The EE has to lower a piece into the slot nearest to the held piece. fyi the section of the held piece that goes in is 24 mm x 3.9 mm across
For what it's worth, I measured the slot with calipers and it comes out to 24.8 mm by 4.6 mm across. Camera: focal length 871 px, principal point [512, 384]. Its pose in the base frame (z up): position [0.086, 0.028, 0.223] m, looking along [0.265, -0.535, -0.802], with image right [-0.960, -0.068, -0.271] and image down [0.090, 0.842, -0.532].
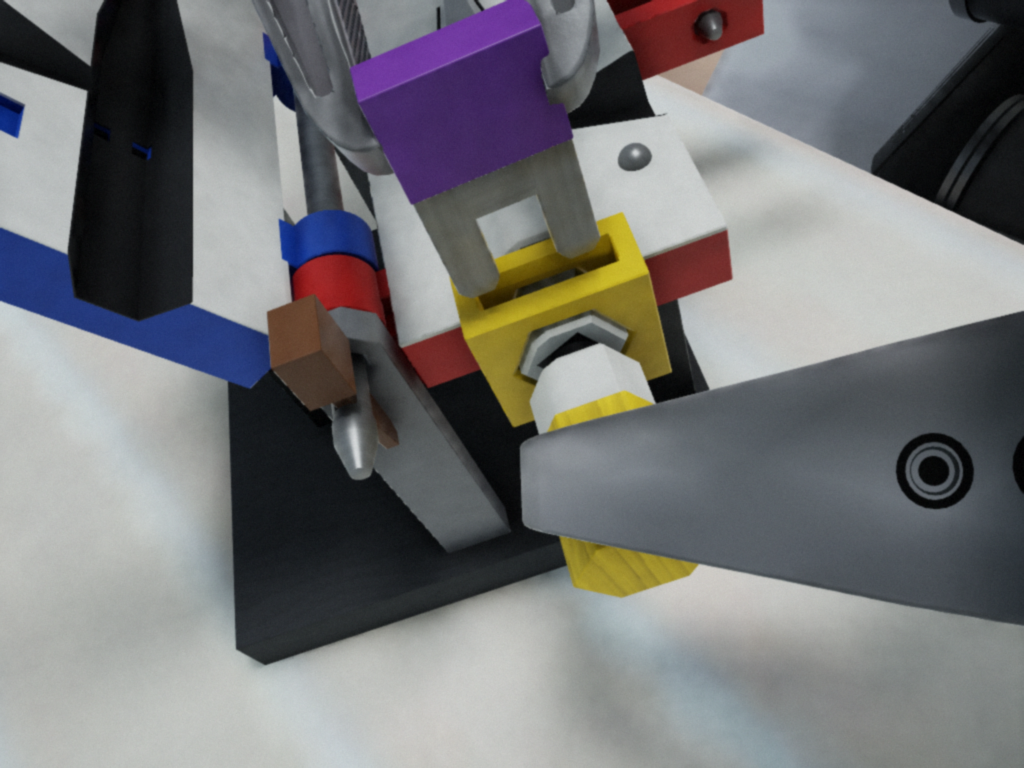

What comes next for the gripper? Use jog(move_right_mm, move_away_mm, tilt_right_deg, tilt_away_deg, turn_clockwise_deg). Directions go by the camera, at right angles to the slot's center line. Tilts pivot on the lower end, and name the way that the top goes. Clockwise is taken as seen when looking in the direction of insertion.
jog(1.9, 3.2, 0, -1, 2)
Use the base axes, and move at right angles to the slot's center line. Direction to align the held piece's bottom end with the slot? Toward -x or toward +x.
-x
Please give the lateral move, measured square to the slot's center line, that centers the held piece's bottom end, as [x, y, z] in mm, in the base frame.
[-0.7, -3.7, 0.0]
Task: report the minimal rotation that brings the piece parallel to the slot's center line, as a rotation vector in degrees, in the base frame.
[-1, 0, 0]
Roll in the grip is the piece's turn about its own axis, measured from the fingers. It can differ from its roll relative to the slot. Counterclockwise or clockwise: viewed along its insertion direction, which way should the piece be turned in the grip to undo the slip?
It should be turned clockwise in the grip.
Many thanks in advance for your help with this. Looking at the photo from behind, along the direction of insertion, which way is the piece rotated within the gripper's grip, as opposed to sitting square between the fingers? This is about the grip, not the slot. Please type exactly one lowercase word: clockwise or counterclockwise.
counterclockwise
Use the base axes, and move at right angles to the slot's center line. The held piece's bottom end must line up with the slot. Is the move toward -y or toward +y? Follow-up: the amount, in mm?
-y, 3.7 mm
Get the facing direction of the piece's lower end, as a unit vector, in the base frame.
[-0.01, 0.02, -1.00]
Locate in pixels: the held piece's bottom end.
[531, 270]
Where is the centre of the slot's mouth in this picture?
[544, 272]
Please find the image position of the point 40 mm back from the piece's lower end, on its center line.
[448, 63]
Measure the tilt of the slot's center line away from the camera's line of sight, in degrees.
42 degrees
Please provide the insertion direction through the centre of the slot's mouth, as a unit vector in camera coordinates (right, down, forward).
[0.27, 0.53, 0.80]
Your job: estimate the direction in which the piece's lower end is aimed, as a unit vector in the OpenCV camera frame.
[0.28, 0.55, 0.79]
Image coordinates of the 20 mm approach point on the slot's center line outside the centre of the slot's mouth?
[512, 187]
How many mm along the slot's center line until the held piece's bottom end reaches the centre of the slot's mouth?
5.0 mm
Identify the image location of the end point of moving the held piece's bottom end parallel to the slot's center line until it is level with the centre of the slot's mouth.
[539, 289]
